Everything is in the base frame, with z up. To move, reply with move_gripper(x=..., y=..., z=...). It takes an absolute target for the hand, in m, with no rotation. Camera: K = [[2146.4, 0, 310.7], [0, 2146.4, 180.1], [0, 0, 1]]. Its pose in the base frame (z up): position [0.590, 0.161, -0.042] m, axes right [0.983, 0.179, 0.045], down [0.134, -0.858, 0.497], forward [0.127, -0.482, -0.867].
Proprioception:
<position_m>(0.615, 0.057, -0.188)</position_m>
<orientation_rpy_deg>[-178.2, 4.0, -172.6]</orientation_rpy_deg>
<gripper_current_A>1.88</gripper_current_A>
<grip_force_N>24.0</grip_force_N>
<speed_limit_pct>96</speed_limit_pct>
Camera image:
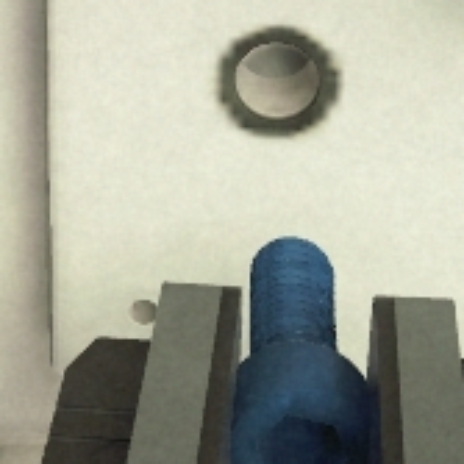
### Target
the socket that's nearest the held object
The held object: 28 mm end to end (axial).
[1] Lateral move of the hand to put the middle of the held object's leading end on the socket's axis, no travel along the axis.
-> move_gripper(x=0.614, y=0.060, z=-0.188)
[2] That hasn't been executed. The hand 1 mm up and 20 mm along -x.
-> move_gripper(x=0.595, y=0.057, z=-0.187)
